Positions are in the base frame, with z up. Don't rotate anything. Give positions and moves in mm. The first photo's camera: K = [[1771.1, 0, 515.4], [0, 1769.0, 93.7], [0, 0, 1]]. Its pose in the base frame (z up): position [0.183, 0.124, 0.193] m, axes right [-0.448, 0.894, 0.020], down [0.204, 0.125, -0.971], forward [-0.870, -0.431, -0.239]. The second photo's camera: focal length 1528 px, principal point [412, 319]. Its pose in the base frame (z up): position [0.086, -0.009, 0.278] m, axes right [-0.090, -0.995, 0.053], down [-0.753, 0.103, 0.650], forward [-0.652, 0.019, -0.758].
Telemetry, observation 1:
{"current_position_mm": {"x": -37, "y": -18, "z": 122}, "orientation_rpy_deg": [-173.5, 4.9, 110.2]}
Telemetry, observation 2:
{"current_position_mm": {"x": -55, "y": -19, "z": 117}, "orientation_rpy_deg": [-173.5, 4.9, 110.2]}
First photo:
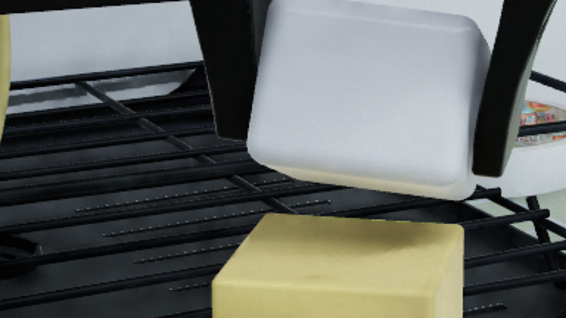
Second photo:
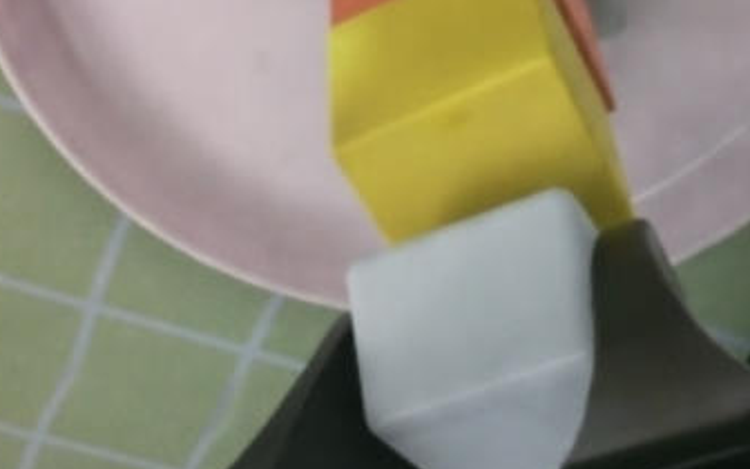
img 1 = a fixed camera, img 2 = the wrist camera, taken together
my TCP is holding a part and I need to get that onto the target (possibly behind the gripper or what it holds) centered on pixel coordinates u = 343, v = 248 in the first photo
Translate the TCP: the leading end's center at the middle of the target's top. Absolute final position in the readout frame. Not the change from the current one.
{"x": -49, "y": -19, "z": 108}
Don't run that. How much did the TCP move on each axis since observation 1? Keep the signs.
{"x": -18, "y": -1, "z": -5}
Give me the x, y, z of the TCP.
{"x": -55, "y": -19, "z": 117}
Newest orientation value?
[-173.5, 4.9, 110.2]
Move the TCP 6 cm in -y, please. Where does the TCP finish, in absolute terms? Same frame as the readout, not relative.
{"x": -55, "y": -79, "z": 117}
